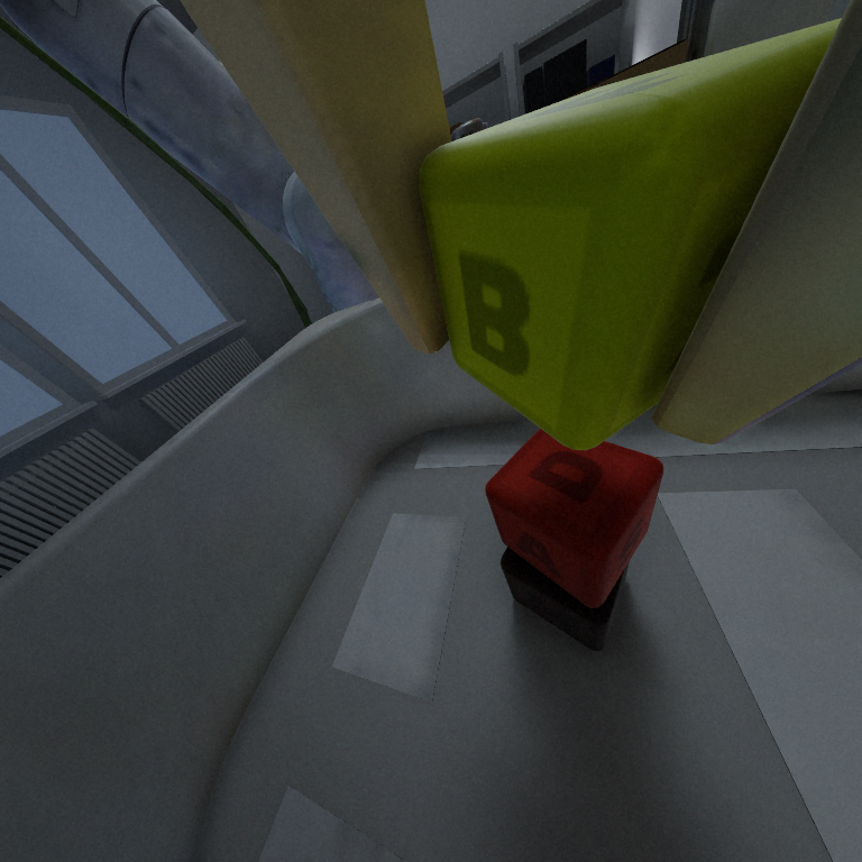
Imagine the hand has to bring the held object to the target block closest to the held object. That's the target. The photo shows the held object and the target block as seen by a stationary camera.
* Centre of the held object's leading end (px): (569, 363)
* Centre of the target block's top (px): (566, 471)
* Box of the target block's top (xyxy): [482, 419, 664, 554]
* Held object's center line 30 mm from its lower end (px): (605, 149)
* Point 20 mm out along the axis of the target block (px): (563, 414)
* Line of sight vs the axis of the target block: 40.0 deg
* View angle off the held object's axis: 53.4 deg
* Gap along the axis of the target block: 33.3 mm
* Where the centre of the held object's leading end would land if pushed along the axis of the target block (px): (572, 474)
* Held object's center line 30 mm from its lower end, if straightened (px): (563, 160)
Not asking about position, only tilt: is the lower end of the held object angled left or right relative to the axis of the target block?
Left
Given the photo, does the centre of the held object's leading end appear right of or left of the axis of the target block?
Right
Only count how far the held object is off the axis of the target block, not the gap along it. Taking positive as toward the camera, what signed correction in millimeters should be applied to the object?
-0.8 mm
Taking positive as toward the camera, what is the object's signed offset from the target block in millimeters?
+0.8 mm
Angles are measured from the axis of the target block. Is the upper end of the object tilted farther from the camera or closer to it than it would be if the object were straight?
closer
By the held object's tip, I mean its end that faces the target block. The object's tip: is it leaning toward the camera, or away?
away
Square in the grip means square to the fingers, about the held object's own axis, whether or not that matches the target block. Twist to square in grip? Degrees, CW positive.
-16.7°
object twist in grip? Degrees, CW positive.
+16.7°
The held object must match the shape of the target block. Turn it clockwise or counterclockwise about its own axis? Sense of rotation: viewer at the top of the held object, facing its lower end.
Counterclockwise
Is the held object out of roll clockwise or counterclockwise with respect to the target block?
Clockwise
